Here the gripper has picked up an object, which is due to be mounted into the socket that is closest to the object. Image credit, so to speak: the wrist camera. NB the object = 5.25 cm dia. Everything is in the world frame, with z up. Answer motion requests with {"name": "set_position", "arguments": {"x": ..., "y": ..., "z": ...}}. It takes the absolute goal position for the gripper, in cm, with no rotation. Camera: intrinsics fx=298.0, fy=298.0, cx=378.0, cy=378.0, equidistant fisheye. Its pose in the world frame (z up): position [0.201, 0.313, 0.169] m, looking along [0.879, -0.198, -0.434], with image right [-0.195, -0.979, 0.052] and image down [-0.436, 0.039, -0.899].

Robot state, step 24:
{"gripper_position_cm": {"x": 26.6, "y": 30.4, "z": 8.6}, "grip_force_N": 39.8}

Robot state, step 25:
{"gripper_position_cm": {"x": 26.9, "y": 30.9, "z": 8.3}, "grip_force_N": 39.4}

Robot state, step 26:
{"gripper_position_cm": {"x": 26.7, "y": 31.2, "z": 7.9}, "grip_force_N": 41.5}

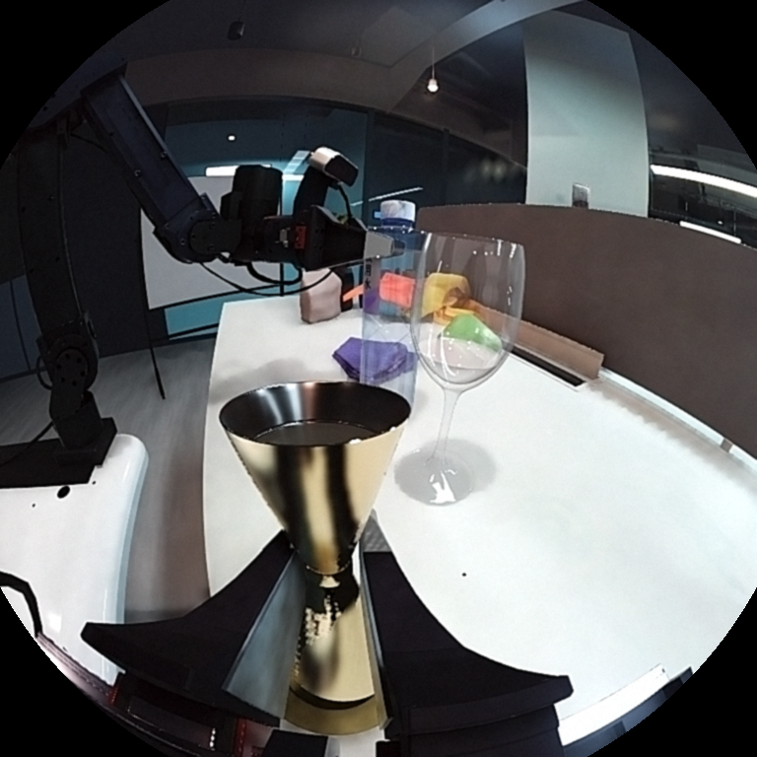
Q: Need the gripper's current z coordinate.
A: 7.9
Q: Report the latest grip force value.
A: 41.5 N
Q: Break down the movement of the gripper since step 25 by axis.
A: {"x": -0.2, "y": 0.3, "z": -0.4}
